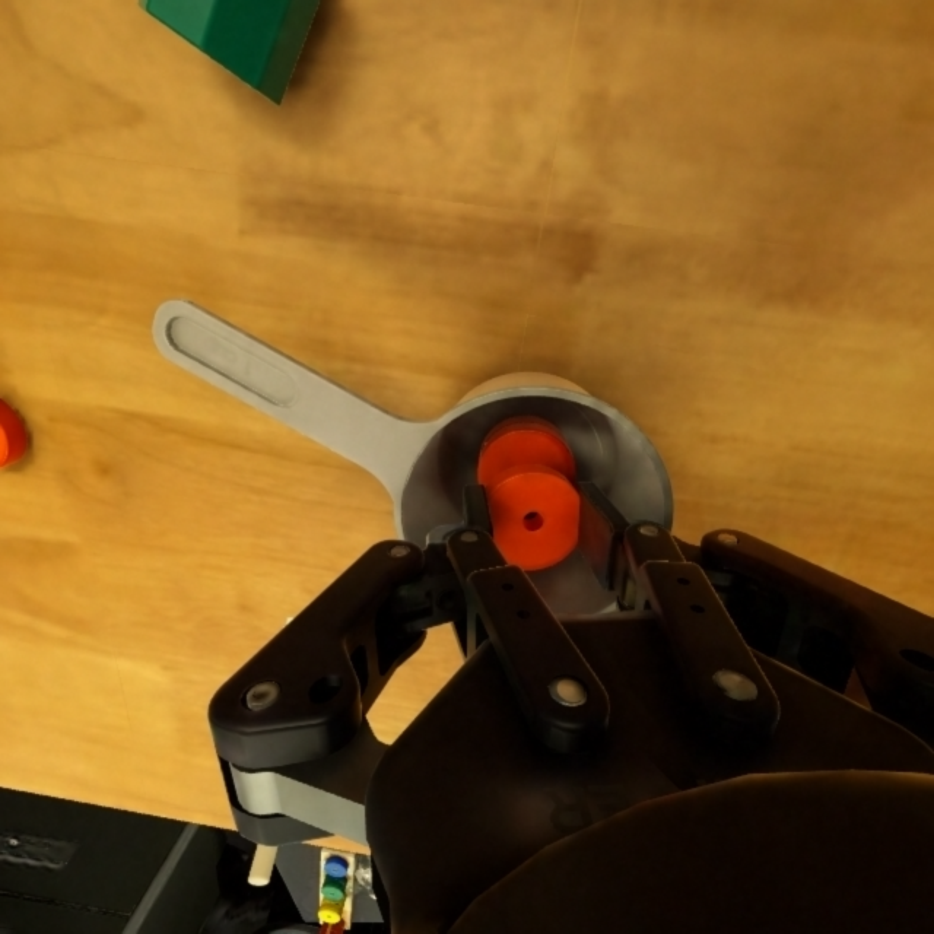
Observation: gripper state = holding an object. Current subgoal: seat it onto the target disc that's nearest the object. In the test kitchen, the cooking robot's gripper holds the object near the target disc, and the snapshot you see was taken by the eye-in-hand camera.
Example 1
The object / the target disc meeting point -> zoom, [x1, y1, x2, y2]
[430, 370, 660, 600]
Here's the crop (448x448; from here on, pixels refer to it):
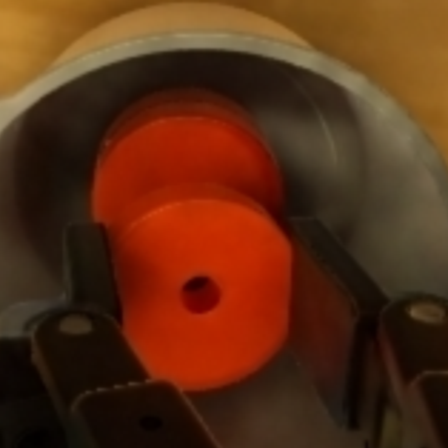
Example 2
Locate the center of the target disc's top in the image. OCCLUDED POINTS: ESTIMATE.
[187, 206]
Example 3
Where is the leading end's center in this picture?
[189, 276]
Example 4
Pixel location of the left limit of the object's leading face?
[89, 287]
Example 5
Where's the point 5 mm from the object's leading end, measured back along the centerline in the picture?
[193, 286]
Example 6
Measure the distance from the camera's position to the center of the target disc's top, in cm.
18.1 cm
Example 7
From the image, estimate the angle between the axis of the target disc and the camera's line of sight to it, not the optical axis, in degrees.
23
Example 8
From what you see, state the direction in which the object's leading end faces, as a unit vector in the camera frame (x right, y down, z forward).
[-0.05, -0.30, 0.95]
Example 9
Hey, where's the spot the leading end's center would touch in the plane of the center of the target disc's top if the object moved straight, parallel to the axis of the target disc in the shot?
[187, 248]
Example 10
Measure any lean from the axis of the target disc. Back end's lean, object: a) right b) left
a
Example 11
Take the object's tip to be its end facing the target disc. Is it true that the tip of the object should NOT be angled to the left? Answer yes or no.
yes
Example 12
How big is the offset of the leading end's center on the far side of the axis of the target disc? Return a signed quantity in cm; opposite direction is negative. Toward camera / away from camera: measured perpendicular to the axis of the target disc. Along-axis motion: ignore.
0.92
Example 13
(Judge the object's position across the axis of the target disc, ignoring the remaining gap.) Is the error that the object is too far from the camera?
Yes
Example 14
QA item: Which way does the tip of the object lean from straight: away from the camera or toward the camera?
The tip leans 4° away from the camera.
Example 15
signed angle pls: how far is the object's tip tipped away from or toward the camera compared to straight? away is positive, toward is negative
+4°
